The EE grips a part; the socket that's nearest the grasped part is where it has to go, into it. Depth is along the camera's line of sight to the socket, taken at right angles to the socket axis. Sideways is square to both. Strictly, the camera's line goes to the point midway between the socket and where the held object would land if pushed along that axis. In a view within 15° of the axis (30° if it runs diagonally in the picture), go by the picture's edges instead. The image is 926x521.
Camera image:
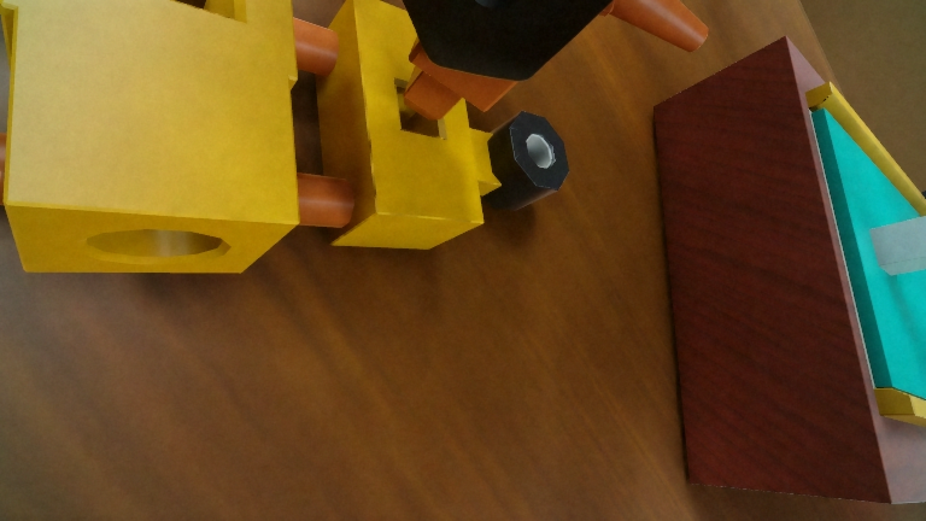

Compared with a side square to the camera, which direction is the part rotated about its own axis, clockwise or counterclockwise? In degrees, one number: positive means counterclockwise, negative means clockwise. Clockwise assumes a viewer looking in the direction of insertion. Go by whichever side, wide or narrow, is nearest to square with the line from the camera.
14
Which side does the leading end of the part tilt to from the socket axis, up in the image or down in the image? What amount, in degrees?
Down, 5°
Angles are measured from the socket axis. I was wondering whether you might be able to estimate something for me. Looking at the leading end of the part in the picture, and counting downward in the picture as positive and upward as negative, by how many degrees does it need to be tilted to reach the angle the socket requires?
-5°
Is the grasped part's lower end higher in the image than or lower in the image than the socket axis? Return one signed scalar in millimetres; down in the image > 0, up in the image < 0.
-1.1
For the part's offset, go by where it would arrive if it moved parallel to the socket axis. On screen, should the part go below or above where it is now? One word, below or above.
below
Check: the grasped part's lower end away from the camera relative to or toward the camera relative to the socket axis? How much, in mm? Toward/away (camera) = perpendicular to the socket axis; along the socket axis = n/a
Toward, 1.3 mm
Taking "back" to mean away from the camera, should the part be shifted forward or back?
back
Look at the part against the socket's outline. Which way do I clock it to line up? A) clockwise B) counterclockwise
B
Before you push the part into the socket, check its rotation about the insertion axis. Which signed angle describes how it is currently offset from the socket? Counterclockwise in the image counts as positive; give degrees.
-26°
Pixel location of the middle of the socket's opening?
(421, 109)
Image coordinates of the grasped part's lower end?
(420, 101)
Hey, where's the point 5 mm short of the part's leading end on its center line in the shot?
(433, 86)
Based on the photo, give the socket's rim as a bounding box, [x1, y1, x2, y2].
[396, 80, 444, 137]
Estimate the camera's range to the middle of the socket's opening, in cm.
9.8 cm
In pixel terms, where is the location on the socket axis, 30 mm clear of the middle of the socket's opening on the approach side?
(533, 10)
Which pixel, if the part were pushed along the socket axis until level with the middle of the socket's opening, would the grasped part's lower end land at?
(413, 108)
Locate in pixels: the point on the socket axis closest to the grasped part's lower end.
(428, 103)
